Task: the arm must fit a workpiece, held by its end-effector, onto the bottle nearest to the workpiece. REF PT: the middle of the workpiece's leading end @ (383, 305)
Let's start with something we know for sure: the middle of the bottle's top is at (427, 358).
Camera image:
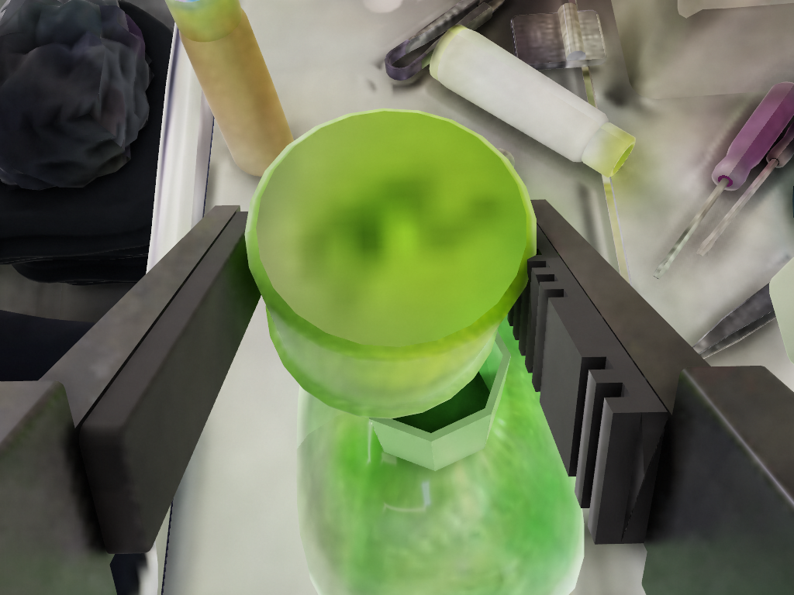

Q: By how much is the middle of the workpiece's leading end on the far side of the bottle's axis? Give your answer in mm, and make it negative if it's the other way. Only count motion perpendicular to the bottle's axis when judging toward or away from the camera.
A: 3.1
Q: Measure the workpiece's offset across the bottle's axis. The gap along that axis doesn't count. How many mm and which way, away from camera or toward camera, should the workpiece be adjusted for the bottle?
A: 3.1 mm toward the camera.
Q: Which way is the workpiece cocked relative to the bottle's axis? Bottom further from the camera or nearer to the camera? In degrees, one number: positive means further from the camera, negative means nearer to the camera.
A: 4
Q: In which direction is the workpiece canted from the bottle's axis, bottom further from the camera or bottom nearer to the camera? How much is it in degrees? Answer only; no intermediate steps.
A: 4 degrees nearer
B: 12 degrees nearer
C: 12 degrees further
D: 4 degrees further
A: D
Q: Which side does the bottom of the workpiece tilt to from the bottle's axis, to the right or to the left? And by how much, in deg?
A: left, 3 degrees
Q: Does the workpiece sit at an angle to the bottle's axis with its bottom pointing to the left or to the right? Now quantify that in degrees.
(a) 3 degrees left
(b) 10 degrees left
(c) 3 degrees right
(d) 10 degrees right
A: a
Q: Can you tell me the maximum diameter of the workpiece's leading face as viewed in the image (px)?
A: 229 px
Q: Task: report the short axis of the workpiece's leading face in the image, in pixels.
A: 213 px
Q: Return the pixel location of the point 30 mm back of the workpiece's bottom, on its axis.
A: (377, 218)
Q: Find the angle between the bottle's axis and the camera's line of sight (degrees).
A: 19 degrees
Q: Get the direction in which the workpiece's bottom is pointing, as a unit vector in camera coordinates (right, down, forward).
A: [0.00, 0.36, 0.93]
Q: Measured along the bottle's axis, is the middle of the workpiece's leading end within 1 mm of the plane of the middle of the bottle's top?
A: no
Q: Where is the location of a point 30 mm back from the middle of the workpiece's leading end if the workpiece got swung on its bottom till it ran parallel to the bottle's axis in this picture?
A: (361, 205)
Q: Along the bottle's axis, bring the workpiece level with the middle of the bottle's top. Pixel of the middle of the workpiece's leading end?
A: (392, 347)
